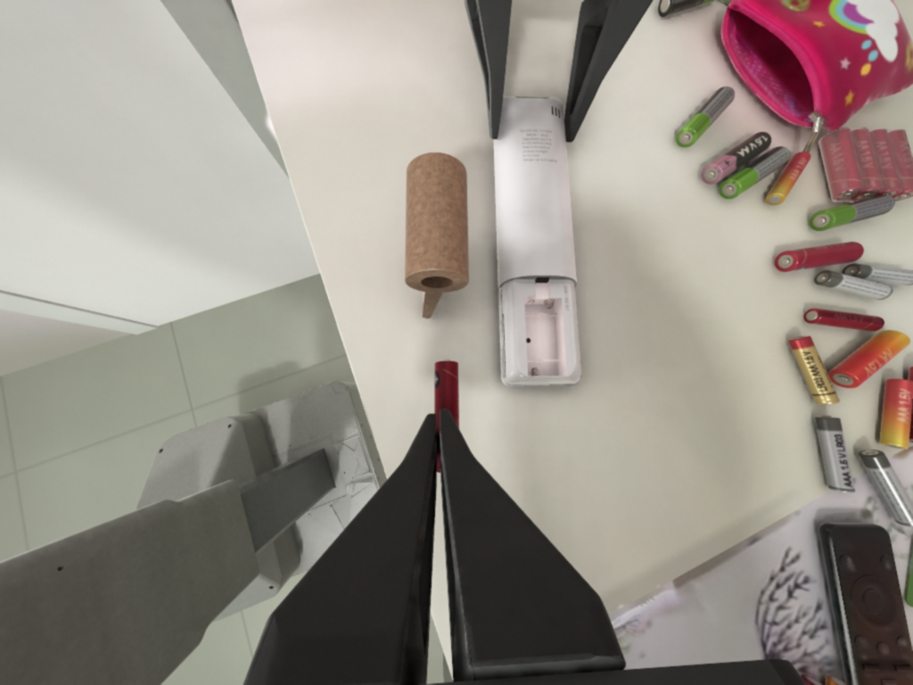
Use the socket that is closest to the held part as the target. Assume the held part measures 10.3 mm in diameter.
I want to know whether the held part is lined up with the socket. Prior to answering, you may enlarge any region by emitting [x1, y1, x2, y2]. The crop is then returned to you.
[340, 230, 560, 450]
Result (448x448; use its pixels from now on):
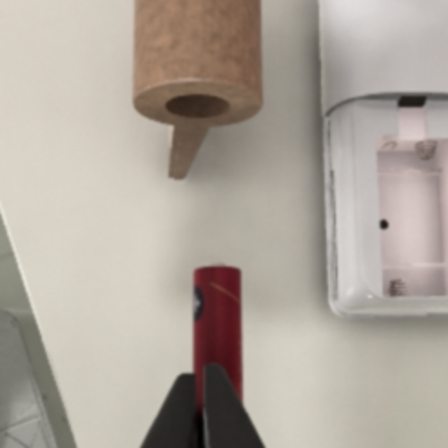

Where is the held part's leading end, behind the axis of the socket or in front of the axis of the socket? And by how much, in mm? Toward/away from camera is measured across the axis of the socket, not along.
Behind, 3.8 mm

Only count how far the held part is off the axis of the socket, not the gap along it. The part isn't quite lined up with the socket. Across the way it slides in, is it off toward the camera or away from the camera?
away

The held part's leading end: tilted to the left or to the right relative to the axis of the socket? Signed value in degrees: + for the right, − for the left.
0

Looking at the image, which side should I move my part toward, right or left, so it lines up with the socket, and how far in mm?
Left, 3.8 mm

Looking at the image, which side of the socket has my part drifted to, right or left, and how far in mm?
Right, 3.8 mm
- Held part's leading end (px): (217, 263)
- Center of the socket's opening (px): (198, 106)
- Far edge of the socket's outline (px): (198, 118)
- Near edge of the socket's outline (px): (197, 94)
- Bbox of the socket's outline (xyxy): [165, 94, 230, 118]
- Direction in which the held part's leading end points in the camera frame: [-0.01, -0.98, 0.18]
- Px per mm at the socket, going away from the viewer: 1.7

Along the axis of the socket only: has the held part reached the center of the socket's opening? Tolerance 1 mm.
No
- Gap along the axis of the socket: 32.6 mm
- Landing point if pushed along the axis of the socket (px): (215, 113)
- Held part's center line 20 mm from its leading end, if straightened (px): (217, 361)
